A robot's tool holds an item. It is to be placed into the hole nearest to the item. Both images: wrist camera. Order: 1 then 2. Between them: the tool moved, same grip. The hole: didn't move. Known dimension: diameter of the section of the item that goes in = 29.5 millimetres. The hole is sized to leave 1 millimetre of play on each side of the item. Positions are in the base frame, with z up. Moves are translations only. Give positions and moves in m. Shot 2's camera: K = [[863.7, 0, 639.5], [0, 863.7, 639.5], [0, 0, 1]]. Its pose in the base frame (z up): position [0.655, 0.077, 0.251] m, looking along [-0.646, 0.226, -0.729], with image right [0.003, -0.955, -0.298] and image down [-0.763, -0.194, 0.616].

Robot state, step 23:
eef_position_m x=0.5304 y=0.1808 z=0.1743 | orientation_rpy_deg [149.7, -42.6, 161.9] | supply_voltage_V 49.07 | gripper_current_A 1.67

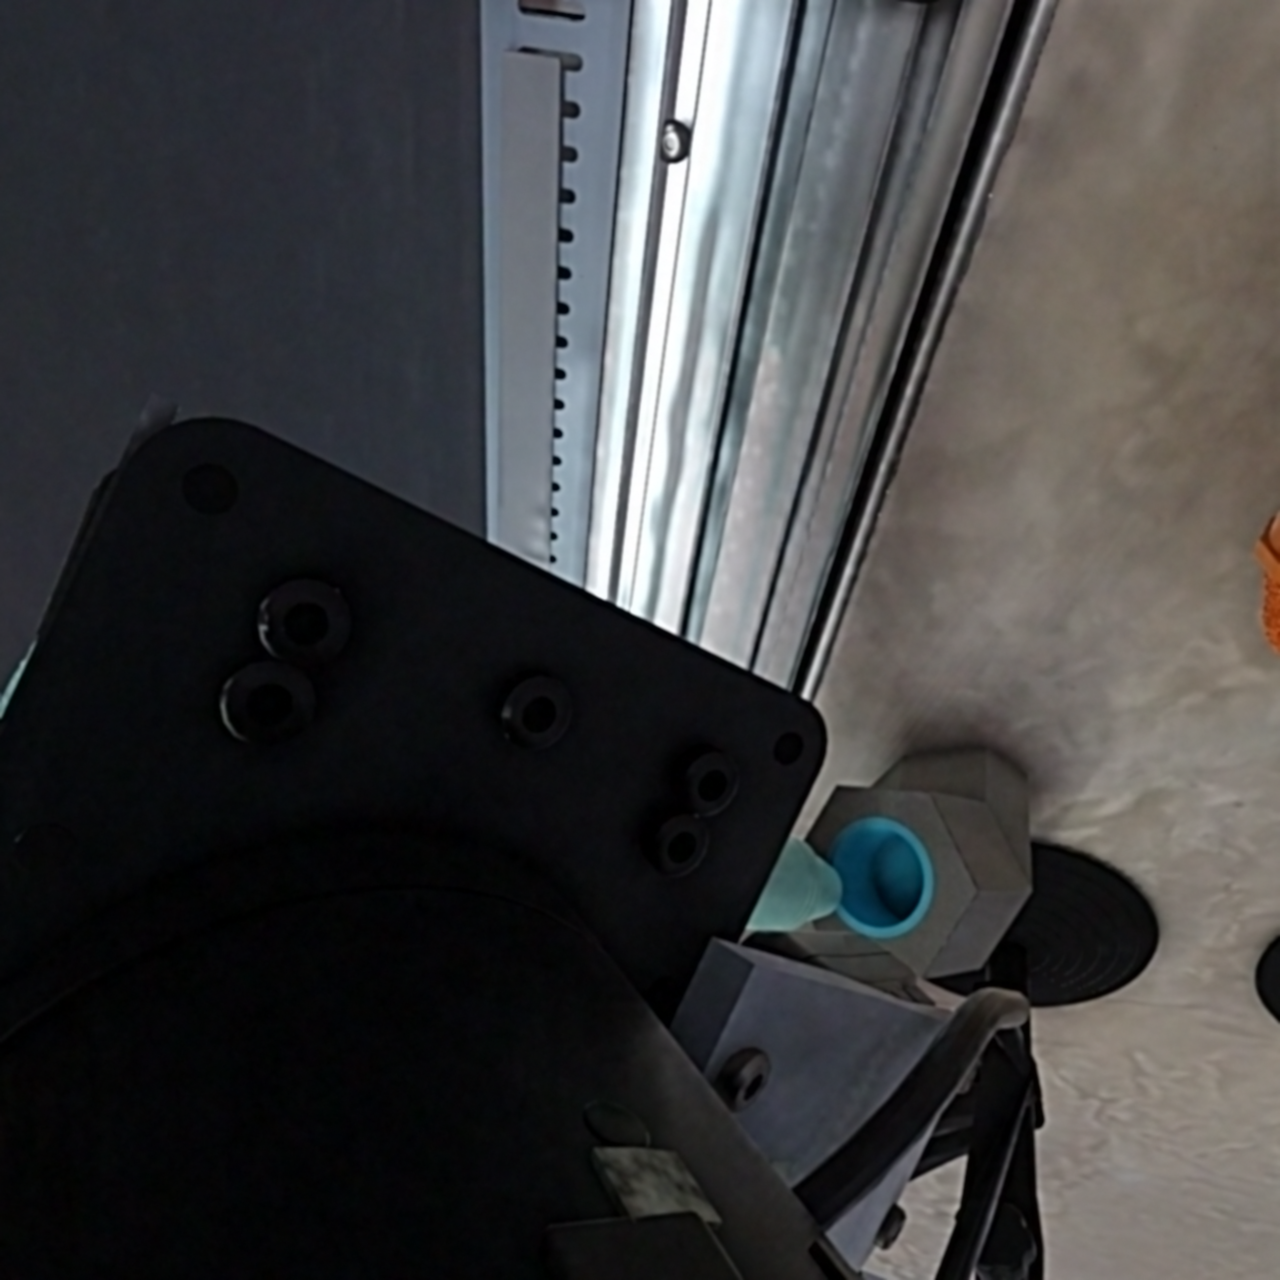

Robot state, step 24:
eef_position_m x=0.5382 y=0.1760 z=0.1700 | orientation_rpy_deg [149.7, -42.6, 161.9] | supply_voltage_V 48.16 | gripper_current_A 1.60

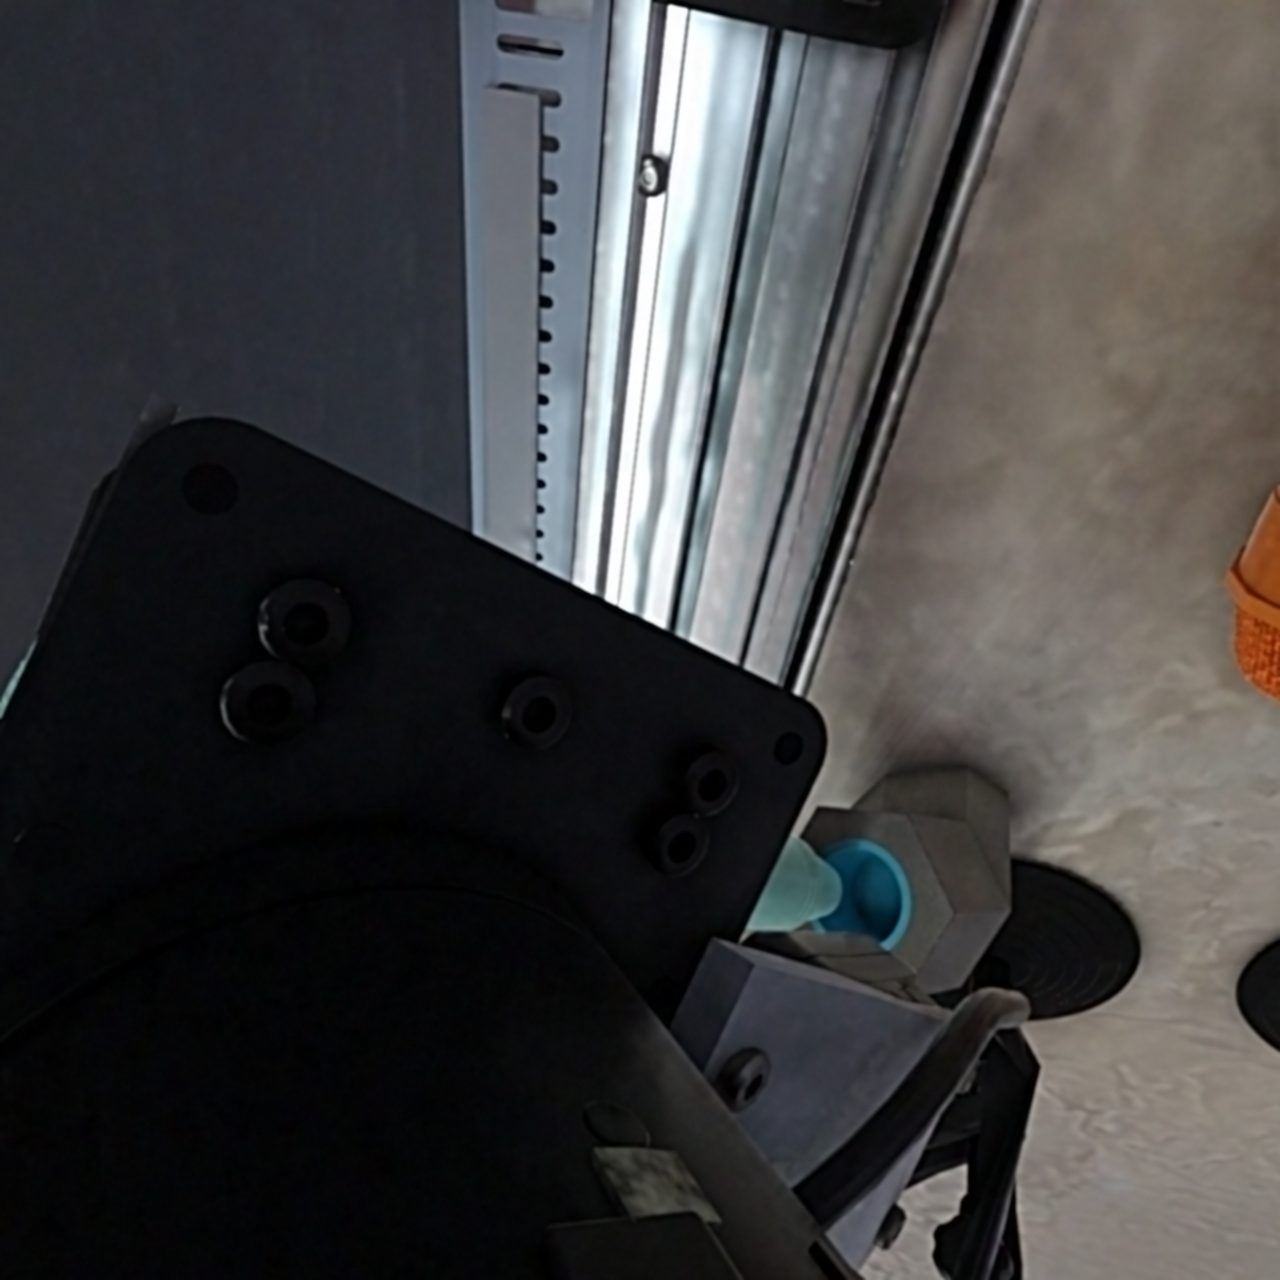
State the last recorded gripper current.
1.60 A
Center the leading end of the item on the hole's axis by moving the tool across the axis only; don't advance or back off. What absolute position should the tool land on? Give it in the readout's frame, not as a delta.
x=0.5433 y=0.1652 z=0.1733
